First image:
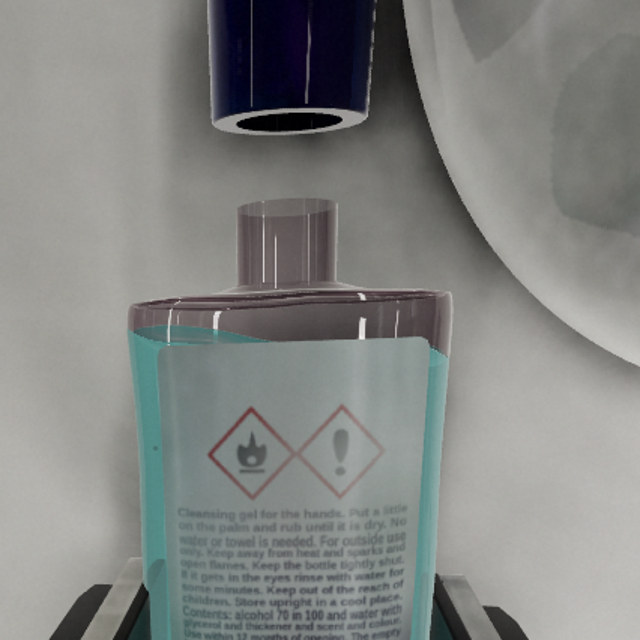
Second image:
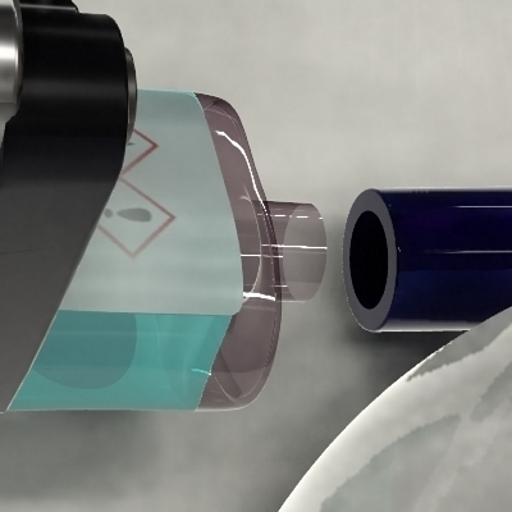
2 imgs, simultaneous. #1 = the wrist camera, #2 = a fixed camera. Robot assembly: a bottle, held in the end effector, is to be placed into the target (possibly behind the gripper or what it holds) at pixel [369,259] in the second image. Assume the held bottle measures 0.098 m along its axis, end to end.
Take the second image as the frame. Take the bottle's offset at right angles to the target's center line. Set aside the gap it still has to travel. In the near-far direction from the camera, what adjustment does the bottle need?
Move it farther from the camera.
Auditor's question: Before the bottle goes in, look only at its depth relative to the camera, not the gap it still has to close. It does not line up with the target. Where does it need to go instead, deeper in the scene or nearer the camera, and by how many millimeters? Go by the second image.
Deeper in the scene, 1.2 mm
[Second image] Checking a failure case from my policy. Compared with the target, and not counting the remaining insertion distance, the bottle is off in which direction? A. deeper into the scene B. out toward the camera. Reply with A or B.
B
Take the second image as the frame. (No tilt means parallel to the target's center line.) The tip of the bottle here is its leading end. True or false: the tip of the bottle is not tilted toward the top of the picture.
True
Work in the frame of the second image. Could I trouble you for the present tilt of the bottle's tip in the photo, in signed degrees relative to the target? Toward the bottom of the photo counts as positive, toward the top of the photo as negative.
+3°
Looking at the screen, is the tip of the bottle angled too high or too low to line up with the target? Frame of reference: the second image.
Too low
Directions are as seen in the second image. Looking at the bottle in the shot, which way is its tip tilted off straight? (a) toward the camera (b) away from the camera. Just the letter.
b
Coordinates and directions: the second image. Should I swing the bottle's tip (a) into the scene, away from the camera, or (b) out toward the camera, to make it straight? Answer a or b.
b
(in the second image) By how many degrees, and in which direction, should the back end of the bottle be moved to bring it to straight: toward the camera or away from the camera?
4°, away from the camera
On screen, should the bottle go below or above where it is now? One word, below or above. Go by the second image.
below
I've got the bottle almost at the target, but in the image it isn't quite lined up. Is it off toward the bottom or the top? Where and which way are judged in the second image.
top
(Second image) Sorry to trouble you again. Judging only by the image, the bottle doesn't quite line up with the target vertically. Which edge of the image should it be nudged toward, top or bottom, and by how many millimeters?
Bottom, 1.3 mm
